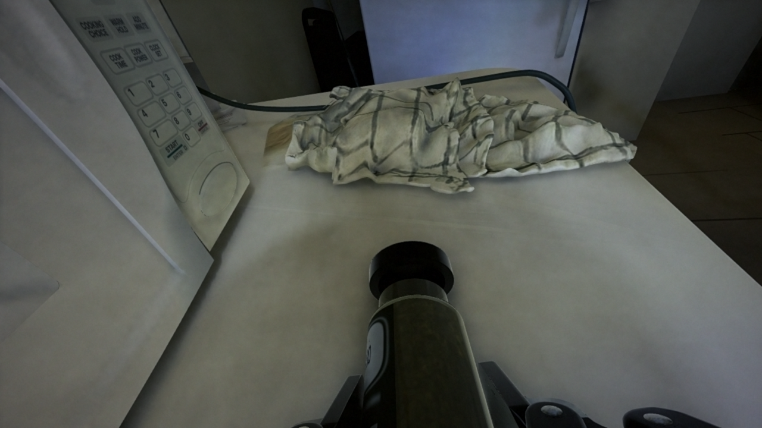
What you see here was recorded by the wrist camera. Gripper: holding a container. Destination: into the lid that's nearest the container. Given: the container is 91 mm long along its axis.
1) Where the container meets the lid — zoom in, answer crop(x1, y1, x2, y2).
crop(280, 198, 510, 428)
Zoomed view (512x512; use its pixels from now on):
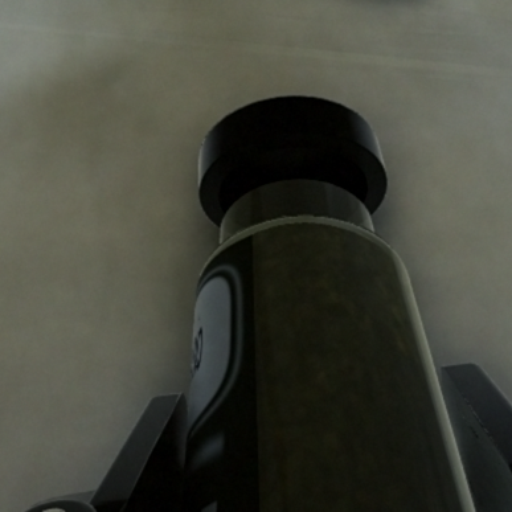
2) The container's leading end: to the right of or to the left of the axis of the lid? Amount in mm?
0 mm
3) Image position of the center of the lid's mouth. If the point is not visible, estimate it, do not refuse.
(292, 195)
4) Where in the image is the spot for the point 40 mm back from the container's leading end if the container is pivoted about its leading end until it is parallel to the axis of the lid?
(320, 436)
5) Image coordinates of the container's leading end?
(295, 234)
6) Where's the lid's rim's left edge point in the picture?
(218, 202)
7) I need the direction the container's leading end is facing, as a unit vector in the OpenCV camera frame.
[0.02, -0.52, 0.85]
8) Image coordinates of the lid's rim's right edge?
(368, 187)
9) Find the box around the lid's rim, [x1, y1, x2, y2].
[219, 148, 367, 235]
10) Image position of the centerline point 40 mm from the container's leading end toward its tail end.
(315, 421)
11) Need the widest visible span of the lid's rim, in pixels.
148 px
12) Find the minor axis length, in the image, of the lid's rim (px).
88 px
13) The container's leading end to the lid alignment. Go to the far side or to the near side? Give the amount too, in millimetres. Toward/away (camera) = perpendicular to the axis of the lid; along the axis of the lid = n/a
near side, 3 mm
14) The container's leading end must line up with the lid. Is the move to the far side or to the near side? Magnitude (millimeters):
near side, 3 mm
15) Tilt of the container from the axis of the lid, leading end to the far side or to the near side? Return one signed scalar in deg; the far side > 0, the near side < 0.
9
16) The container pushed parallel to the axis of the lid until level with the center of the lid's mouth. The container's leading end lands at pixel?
(292, 203)
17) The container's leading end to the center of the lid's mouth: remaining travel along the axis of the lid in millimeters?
8 mm
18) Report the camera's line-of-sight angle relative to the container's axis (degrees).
50 degrees
